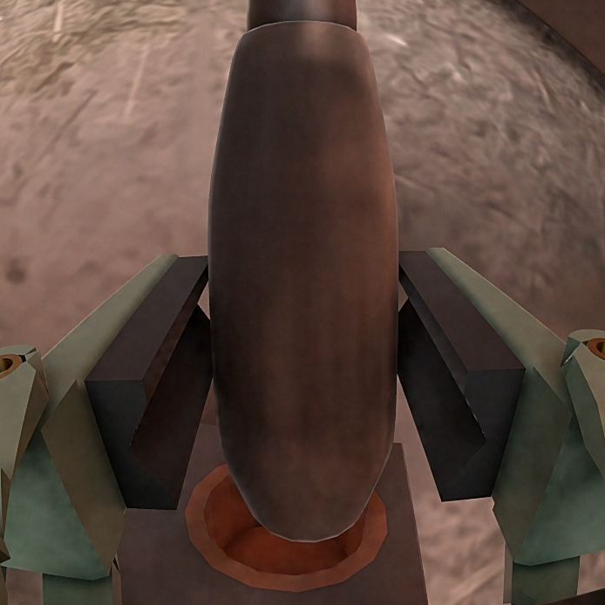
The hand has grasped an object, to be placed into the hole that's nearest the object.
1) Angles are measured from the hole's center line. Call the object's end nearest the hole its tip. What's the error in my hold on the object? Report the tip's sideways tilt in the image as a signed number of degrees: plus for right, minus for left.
4.4°
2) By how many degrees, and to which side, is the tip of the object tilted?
4.4° to the right
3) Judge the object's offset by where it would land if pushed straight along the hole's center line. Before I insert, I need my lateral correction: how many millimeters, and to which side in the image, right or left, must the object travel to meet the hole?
5.1 mm, left
